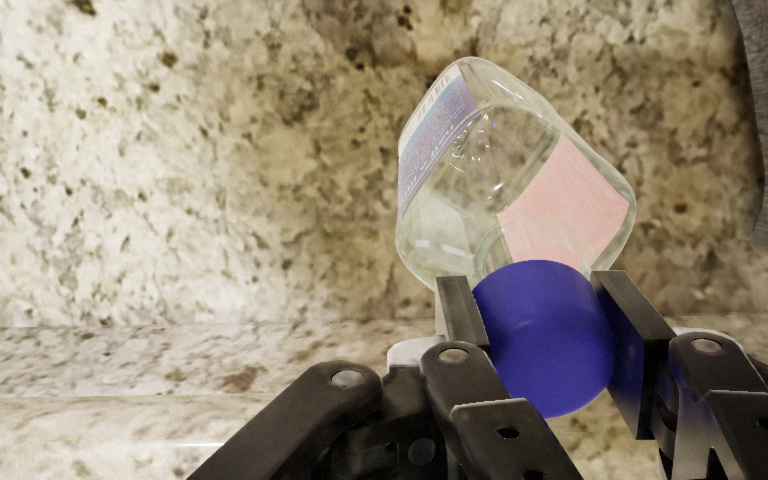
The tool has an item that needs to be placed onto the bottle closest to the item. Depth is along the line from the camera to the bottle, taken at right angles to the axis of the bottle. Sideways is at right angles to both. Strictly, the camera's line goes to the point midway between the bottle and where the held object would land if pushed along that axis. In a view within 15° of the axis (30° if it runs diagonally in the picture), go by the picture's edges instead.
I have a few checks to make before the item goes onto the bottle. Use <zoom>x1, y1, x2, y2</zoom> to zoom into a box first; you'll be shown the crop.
<zoom>380, 180, 670, 470</zoom>
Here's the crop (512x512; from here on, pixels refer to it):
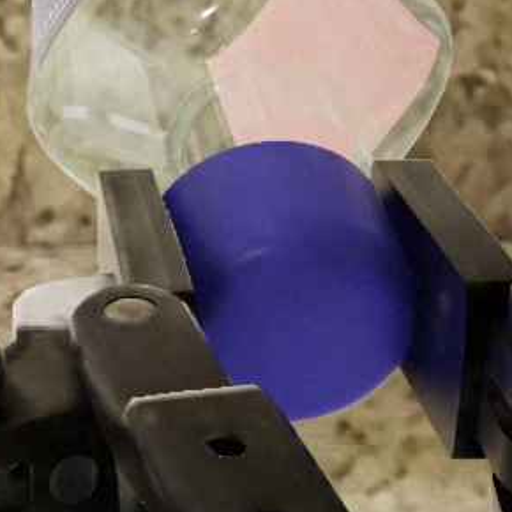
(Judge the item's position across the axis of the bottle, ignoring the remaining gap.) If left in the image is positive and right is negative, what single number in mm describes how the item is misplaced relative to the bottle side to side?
+4.6 mm
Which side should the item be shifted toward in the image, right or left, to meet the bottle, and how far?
Right, 4.6 mm
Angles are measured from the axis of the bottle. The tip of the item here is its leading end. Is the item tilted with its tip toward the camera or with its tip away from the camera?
It's tilted 10° with its tip toward the camera.
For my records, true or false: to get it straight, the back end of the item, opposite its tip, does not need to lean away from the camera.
True
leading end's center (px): x=263, y=239
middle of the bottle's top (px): x=287, y=201
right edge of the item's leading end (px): x=381, y=201
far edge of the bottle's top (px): x=316, y=279
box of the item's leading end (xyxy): [143, 139, 384, 331]
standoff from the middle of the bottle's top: 8.7 mm
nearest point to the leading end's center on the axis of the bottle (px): x=298, y=230
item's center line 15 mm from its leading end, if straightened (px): x=284, y=297
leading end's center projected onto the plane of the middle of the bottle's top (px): x=253, y=210
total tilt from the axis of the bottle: 11°
